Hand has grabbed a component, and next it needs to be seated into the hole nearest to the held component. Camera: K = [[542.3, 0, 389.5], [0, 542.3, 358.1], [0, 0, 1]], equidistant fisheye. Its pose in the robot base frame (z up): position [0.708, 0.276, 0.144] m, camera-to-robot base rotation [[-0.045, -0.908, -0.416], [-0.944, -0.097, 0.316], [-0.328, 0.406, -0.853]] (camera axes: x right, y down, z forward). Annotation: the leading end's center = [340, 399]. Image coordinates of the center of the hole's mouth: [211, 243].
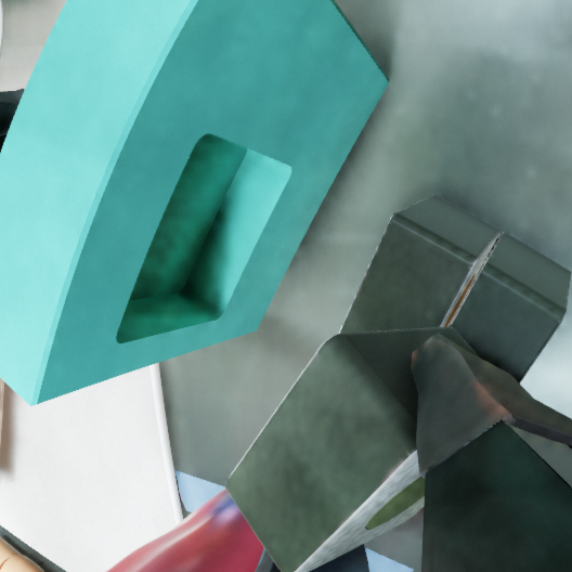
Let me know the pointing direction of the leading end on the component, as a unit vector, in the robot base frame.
[0.53, 0.75, -0.41]
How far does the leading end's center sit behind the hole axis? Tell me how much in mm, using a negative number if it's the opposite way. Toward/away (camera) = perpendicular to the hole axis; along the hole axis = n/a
-1.4
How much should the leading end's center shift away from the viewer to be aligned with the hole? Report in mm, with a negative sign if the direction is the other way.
1.4
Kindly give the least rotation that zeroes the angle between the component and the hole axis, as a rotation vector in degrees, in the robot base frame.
[21, -11, 6]
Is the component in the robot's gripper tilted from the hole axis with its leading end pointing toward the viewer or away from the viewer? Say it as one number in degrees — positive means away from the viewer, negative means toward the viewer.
17
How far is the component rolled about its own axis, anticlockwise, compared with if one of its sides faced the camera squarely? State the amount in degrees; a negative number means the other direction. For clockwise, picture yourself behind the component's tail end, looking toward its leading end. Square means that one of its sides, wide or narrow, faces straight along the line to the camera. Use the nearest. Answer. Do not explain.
36
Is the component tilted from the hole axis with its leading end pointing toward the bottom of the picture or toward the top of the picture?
Up
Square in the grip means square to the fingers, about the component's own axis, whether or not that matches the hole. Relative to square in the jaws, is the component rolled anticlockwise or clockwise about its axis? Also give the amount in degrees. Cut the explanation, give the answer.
Clockwise, 1°
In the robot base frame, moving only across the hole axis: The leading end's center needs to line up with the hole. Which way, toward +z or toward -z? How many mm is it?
-z, 7.7 mm
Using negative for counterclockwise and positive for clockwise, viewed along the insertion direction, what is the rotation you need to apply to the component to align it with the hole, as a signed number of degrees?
+9°
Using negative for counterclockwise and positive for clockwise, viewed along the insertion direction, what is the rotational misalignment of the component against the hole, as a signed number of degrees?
-9°
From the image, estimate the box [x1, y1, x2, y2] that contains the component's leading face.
[216, 323, 454, 481]
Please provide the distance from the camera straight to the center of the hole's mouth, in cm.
10.8 cm
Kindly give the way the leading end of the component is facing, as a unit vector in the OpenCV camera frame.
[-0.60, -0.72, 0.36]
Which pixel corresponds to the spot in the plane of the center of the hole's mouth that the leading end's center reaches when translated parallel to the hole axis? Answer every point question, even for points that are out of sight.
[176, 293]
